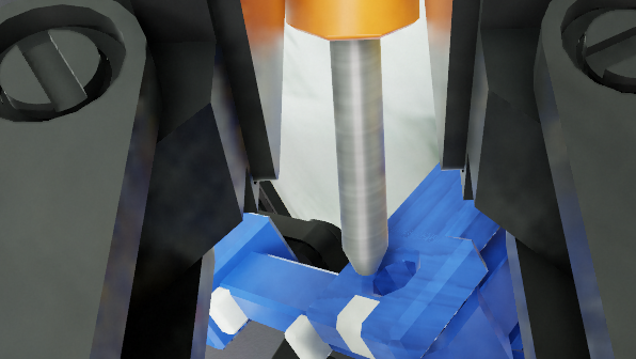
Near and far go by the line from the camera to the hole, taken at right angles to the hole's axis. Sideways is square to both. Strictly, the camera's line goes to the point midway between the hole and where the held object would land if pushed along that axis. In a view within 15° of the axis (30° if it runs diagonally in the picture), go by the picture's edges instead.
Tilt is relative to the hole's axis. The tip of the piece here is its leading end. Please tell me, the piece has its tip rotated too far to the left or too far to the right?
Too far to the left.
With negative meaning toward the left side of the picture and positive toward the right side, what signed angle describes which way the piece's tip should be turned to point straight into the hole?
+23°
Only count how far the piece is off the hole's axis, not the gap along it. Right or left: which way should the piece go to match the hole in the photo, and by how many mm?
Right, 3 mm
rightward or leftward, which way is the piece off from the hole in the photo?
leftward
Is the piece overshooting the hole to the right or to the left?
left
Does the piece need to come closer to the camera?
No.
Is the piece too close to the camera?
Yes.
